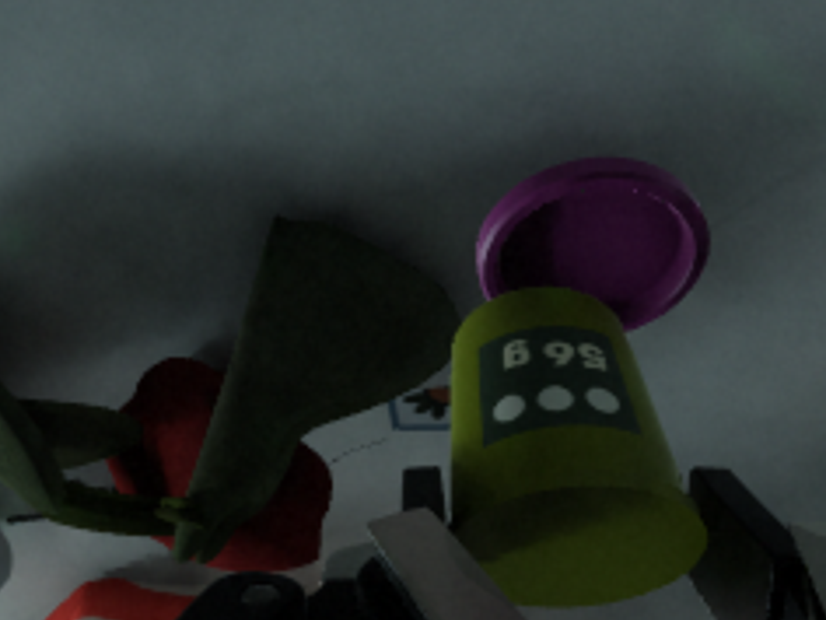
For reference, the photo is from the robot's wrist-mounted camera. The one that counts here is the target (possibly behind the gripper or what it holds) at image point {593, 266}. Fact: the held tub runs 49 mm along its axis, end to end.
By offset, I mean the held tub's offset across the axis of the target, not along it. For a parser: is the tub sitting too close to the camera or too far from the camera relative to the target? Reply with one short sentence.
It is too far from the camera.
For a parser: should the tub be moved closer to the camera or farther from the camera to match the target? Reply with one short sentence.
It should be moved closer to the camera.
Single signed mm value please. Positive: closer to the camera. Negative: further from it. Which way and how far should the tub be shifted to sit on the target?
7
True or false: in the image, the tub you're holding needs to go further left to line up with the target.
False
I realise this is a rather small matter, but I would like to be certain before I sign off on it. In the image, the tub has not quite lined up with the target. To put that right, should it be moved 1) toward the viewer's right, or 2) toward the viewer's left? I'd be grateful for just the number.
1
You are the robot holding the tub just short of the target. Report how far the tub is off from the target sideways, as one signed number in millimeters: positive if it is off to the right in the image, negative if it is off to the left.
-15 mm
